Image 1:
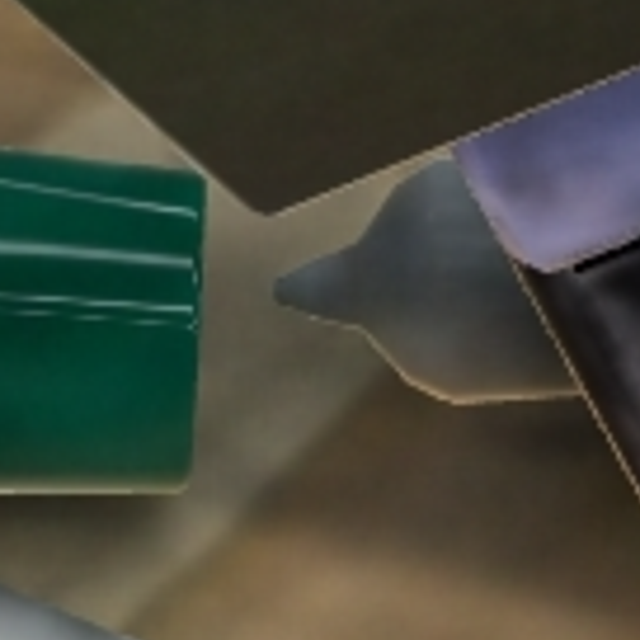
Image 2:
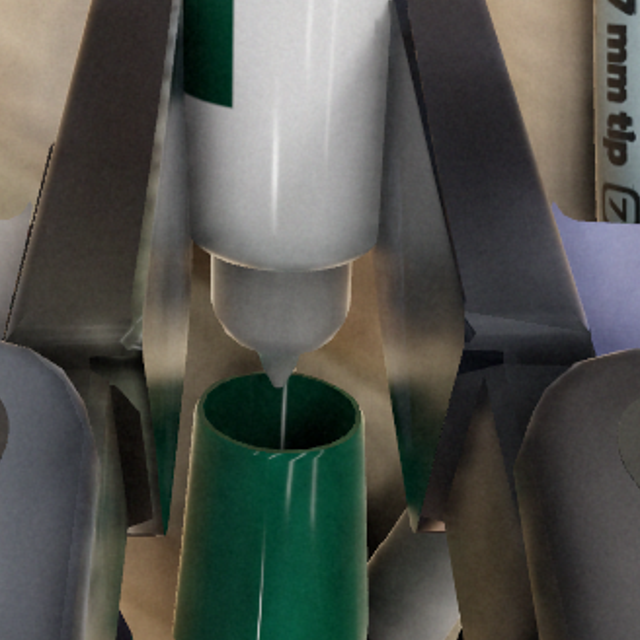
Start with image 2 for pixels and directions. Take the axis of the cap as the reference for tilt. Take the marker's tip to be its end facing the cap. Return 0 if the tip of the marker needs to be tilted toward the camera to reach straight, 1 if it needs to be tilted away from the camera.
0
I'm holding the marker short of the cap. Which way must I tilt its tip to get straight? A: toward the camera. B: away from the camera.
A
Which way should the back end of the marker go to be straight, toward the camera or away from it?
Away from the camera, by 8°.
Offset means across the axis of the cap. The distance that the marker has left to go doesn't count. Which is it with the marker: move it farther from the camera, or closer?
Move it farther from the camera, 2.3 mm.
